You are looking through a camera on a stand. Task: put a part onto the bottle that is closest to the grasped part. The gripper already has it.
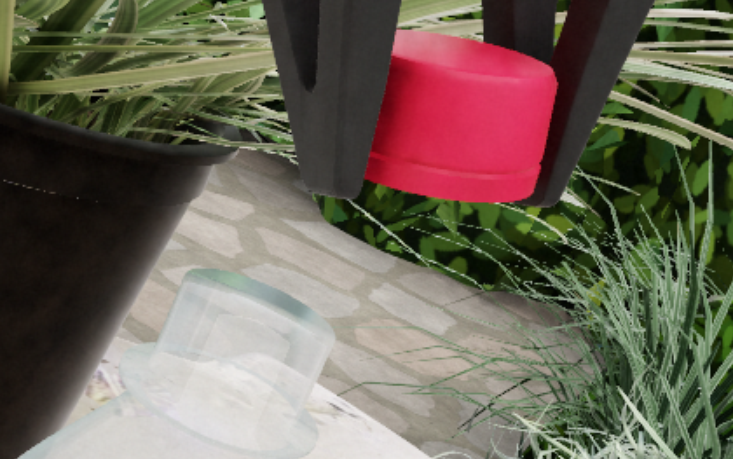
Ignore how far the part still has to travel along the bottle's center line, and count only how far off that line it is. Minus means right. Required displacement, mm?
15 mm

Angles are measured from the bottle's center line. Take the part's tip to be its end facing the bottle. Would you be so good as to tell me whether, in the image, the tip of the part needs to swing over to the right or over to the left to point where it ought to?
It needs to swing 13° over to the left.

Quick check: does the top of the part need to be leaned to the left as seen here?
No.

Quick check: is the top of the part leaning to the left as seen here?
Yes.

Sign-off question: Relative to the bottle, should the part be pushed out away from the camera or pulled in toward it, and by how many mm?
In toward the camera, 7 mm

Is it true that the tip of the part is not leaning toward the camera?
Yes

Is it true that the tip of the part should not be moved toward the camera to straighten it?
No

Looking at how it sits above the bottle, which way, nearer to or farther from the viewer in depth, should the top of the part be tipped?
Away from the viewer
